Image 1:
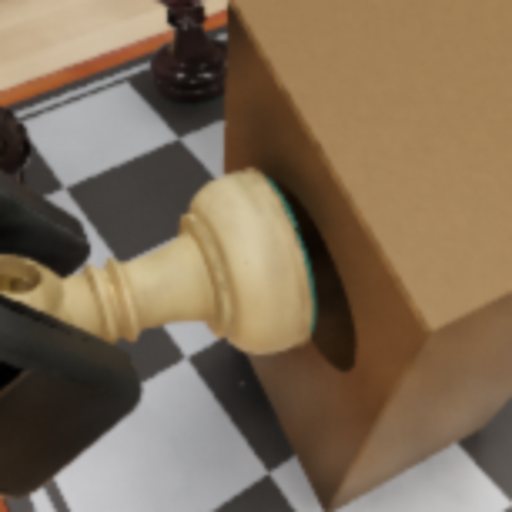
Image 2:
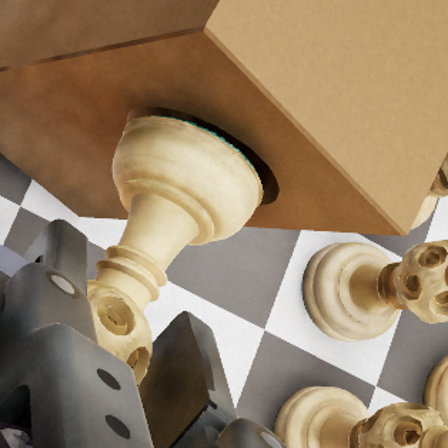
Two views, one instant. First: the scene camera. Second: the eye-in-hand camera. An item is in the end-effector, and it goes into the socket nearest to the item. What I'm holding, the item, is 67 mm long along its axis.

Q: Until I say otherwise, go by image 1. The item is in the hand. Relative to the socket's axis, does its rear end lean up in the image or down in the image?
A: Up
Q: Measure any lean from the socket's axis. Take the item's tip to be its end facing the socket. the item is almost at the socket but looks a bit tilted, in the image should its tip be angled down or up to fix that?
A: its tip should be angled up.
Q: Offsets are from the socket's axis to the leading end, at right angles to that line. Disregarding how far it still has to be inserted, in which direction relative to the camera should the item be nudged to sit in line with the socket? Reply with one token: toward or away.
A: away
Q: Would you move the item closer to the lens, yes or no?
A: No
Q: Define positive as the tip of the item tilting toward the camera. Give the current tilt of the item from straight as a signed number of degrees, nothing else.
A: -4
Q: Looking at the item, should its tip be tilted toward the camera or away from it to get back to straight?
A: toward
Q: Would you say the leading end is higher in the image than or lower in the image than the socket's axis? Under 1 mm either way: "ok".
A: Higher
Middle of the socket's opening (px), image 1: (306, 276)
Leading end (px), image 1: (278, 255)
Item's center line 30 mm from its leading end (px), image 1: (85, 316)
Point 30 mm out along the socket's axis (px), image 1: (125, 355)
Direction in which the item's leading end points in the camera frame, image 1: [0.86, -0.23, 0.45]
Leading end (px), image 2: (193, 162)
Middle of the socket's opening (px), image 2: (200, 158)
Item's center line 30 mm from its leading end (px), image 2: (121, 292)
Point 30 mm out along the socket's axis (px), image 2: (128, 288)
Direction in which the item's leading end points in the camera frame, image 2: [0.48, -0.80, 0.37]
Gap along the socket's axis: 3.6 mm
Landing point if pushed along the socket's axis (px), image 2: (201, 147)
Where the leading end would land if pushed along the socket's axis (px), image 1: (298, 247)
